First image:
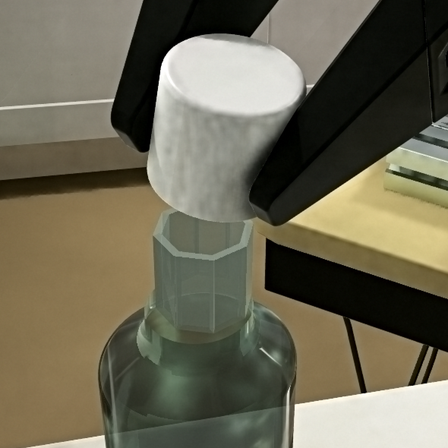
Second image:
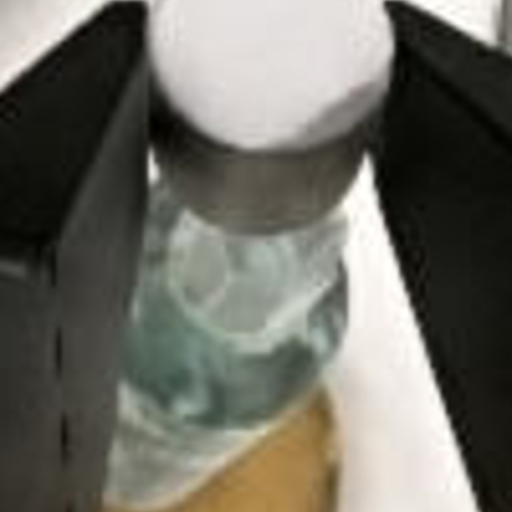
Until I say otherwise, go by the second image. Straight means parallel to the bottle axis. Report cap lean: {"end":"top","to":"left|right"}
{"end":"top","to":"left"}

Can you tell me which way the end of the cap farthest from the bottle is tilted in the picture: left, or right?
Left

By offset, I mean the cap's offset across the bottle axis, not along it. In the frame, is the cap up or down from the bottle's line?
It's up from the line in the frame.

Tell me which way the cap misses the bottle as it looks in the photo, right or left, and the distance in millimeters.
Left, 6 millimeters

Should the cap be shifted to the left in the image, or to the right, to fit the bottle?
It should be shifted to the right.

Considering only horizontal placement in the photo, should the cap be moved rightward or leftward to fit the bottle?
It should be moved rightward.
